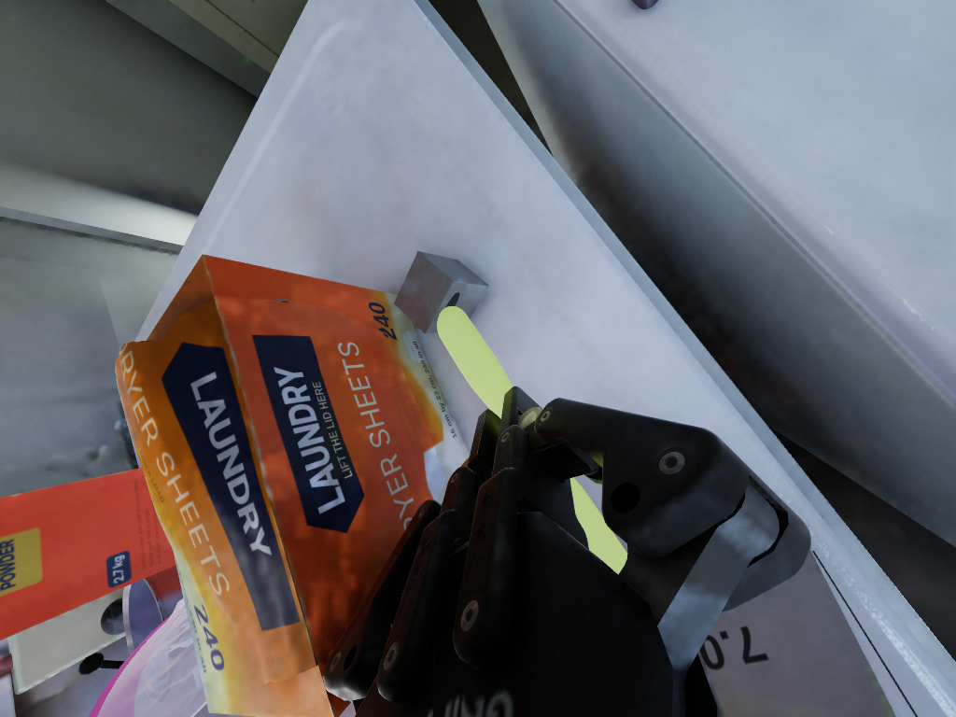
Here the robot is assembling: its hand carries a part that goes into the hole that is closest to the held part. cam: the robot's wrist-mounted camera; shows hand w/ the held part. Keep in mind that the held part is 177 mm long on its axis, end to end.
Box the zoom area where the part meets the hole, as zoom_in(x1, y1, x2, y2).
zoom_in(370, 260, 560, 450)
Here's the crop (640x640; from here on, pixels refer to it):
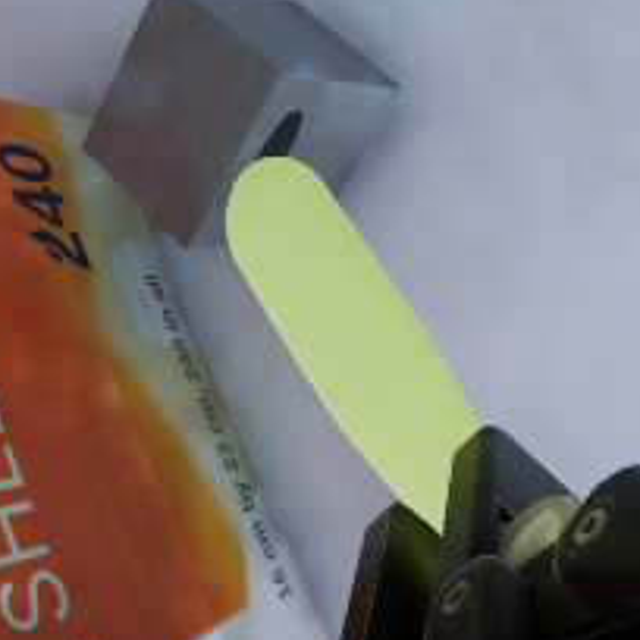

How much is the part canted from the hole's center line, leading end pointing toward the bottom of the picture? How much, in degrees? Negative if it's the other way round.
-13

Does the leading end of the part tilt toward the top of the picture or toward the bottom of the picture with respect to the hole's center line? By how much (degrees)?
13 degrees up

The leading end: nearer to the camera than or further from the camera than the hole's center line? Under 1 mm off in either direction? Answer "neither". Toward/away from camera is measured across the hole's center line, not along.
nearer

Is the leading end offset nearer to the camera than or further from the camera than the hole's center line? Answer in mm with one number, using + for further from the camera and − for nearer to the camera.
-6.9

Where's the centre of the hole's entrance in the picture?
(266, 165)

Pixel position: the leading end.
(245, 172)

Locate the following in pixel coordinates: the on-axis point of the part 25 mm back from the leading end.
(320, 286)

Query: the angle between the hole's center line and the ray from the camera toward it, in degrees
60

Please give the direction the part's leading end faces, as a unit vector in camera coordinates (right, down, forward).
[-0.52, -0.80, 0.31]

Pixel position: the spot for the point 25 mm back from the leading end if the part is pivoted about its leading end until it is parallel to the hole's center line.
(345, 263)

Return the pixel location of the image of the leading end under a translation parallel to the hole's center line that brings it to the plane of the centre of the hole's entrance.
(239, 165)

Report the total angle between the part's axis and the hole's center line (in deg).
13
